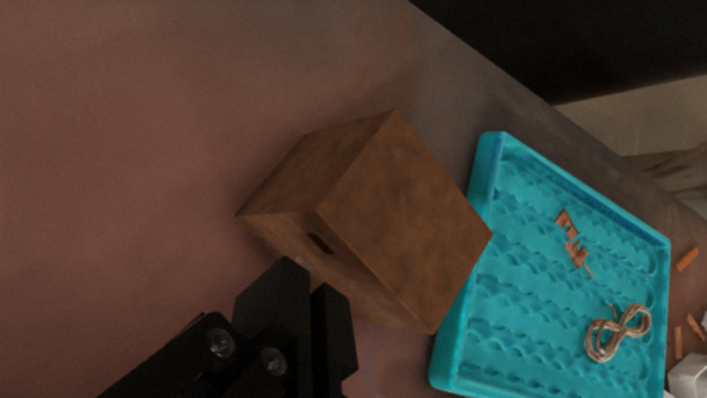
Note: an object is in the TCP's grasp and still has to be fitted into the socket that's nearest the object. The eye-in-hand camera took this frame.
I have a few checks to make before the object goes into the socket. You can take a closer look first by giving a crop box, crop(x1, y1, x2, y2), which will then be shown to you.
crop(250, 180, 370, 300)
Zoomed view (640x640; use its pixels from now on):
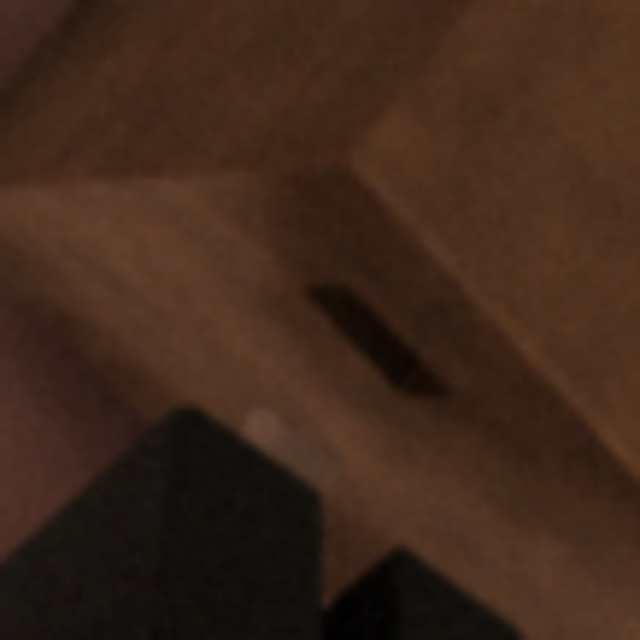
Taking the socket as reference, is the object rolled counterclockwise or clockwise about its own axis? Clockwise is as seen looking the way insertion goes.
counterclockwise
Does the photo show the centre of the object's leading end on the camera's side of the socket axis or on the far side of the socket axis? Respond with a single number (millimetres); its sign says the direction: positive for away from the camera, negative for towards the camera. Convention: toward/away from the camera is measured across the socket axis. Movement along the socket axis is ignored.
-3.1
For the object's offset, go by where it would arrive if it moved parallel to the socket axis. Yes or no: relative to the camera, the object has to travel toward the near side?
No
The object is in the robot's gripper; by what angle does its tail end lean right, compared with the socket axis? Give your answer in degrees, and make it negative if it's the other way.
8
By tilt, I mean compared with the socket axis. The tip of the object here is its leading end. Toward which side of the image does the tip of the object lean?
Left
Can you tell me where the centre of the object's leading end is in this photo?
(300, 434)
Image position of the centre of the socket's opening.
(375, 341)
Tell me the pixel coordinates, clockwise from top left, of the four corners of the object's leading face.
(253, 408), (266, 404), (347, 459), (332, 462)
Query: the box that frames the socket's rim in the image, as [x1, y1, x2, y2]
[296, 286, 455, 397]
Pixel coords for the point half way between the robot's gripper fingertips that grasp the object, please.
(225, 579)
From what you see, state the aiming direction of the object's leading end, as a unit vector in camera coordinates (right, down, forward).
[0.44, -0.80, 0.41]
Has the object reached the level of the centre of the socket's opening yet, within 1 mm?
no
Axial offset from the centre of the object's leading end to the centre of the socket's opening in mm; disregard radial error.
6.3 mm
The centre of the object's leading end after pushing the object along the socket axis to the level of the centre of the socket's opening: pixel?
(386, 319)
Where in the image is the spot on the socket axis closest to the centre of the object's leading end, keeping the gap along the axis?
(291, 454)
